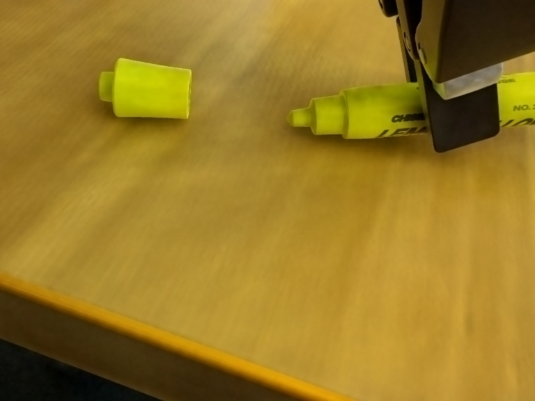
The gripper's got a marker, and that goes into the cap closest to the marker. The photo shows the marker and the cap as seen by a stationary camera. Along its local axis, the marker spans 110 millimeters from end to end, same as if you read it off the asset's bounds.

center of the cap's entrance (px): [189, 94]
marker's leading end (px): [286, 119]
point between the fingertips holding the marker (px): [453, 120]
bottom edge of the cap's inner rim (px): [187, 114]
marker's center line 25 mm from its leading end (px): [360, 112]
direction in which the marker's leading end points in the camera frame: [-0.99, 0.09, -0.06]
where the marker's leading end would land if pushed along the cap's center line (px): [187, 109]
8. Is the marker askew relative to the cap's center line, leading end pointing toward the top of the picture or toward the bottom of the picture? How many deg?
down, 9.9 degrees
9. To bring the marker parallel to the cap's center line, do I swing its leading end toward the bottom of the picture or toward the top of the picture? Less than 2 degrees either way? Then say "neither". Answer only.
up
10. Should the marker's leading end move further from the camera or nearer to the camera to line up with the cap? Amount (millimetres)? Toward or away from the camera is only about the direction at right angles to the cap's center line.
Hard to tell from this view: somewhere between 7.0 mm nearer and 18.0 mm further. I'd look again from closer, or from another side.
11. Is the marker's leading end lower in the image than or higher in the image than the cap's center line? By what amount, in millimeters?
lower, 5.0 mm
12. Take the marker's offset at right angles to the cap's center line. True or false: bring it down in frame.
False
